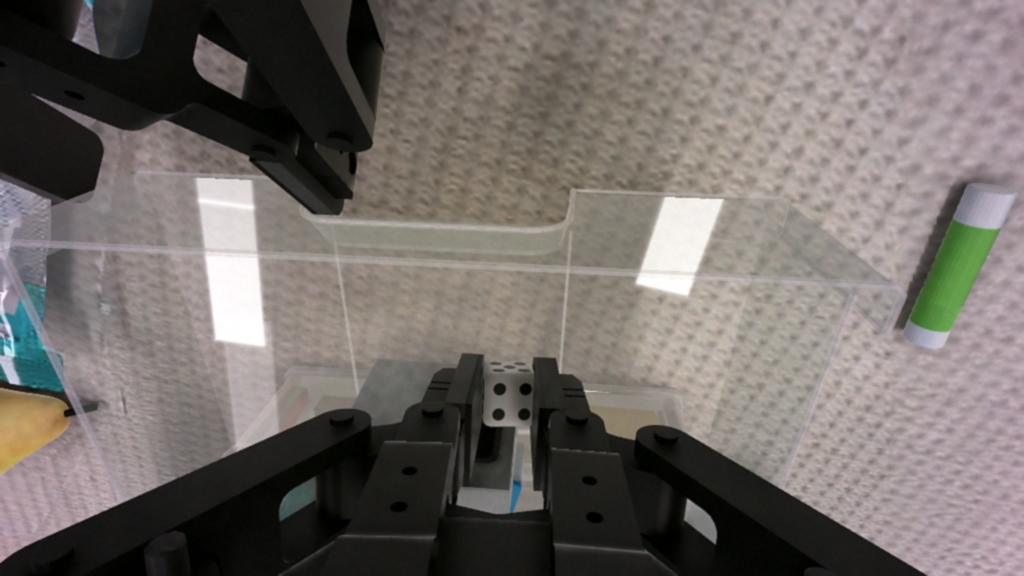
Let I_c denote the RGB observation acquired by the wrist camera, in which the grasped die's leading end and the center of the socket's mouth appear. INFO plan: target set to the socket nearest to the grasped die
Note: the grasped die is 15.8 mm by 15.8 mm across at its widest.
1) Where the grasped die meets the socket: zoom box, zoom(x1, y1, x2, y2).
zoom(430, 280, 700, 550)
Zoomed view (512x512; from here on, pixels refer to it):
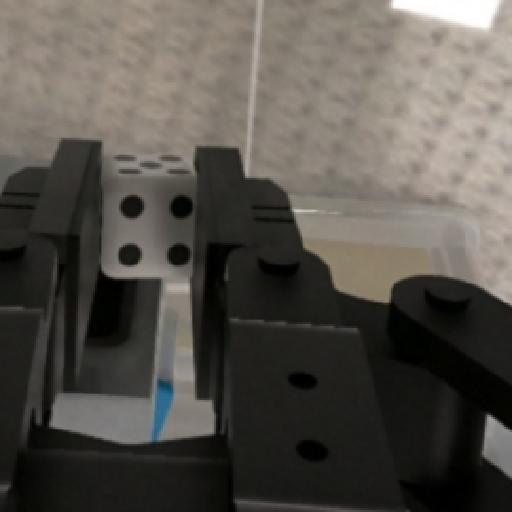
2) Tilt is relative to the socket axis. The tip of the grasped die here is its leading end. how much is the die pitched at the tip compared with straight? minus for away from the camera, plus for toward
+21°
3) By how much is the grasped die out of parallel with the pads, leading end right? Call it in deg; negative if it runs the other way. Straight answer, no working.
0
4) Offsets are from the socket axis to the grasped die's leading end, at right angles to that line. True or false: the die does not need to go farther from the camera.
False
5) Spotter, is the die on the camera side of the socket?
Yes
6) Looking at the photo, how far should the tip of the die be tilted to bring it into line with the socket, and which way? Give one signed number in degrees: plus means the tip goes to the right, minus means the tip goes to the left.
2°
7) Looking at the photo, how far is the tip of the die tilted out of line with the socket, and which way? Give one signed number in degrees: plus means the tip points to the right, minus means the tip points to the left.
-2°
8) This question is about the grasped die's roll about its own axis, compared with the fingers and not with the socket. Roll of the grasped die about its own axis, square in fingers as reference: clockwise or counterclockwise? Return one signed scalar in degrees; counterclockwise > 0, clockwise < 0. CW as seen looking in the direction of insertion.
+9
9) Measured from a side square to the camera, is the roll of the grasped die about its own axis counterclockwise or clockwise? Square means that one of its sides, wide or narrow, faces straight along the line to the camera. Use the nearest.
Counterclockwise
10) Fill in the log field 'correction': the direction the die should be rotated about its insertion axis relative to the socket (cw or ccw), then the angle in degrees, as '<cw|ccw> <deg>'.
cw 12
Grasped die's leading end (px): [145, 262]
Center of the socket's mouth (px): [60, 285]
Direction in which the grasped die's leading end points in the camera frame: [-0.05, 0.99, 0.12]
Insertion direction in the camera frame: [-0.03, 0.88, 0.47]
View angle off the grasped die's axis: 69°
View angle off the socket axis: 47°
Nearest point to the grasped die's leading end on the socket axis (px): [60, 258]
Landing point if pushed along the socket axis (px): [145, 289]
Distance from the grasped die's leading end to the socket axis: 13.6 mm
